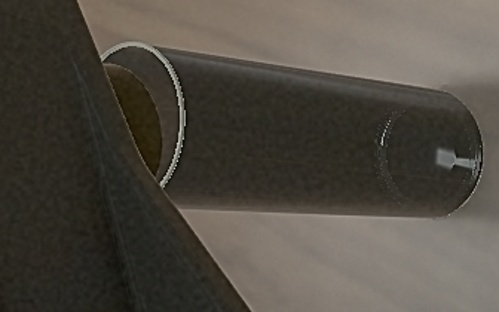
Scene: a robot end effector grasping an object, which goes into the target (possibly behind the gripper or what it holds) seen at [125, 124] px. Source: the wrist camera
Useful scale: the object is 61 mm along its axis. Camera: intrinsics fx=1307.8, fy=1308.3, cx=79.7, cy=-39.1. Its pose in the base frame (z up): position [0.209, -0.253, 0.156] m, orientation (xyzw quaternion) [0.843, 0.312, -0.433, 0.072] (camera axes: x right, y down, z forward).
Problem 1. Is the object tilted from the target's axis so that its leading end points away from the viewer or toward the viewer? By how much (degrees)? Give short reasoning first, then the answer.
Leading end at (112, 134)
10 mm back along its center line: (45, 143)
If it were straight, that would be at (41, 128)
The difference has a component of 4.3 px toward the viewer
At about 5.76 px/mm, that's 4.3 / 5.76 = 0.7 mm
Its tail end leans asin(0.7 / 10) = 4° that way, so its leading end points away from the viewer
=> Away, 4°
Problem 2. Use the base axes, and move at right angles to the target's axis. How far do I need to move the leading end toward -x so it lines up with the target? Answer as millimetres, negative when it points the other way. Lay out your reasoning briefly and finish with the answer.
Move toward the bottom of the picture ≈ -1.3 mm, along [0.63, -0.78, 0.00]
Move away from the viewer ≈ 2.5 mm, along [-0.78, -0.63, 0.00]
x: -1.3 × 0.63 + 2.5 × -0.78 = -2.8 mm
=> 2.8
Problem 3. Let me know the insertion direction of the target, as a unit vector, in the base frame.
[0.00, 0.00, -1.00]
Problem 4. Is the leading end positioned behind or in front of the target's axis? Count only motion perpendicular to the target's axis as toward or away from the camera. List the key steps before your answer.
Leading end at (112, 134), target at (125, 124)
Gap along the axis ≈ 3.8 mm
Pushed straight in, it lands at (138, 137)
Its miss has a component of 14.5 px toward the viewer
Scale that way ≈ 5.83 px/mm
Offset = 14.5 / 5.83 = 2.5 mm
=> In front
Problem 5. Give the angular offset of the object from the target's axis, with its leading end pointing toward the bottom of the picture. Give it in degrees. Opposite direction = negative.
-9
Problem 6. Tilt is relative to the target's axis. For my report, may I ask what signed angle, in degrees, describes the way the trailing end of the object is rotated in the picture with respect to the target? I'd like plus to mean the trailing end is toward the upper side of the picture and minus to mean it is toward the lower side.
-9°
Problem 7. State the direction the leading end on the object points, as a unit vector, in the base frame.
[-0.15, 0.07, -0.99]
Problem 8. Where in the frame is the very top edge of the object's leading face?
(111, 63)
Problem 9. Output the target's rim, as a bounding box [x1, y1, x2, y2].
[76, 45, 178, 203]
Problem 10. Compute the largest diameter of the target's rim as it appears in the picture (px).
158 px
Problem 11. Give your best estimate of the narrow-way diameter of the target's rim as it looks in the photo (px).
102 px
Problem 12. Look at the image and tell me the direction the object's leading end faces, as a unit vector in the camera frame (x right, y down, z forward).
[0.73, 0.00, 0.68]
